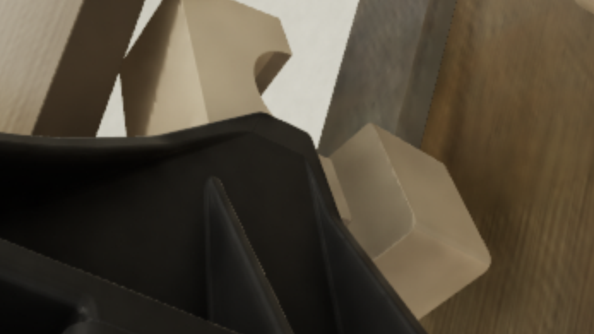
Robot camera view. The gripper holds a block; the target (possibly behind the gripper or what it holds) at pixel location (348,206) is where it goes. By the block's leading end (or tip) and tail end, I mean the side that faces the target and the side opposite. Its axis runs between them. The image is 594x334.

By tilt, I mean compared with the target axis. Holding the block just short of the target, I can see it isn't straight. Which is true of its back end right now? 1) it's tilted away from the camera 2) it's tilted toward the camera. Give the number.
1

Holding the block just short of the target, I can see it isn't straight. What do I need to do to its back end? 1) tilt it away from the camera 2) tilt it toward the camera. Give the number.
2

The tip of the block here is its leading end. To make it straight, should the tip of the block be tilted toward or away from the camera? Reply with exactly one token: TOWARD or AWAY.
AWAY

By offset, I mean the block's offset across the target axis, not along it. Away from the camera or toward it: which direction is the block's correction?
Toward the camera.

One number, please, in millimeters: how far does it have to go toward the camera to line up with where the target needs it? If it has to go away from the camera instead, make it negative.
+3.6 mm

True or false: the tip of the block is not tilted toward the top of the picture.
False

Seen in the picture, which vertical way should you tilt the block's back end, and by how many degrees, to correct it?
Up, 8°

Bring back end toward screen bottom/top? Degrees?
Toward screen top, 8°

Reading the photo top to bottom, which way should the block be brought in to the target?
Toward the bottom

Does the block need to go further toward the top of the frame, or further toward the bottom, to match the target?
Further toward the bottom
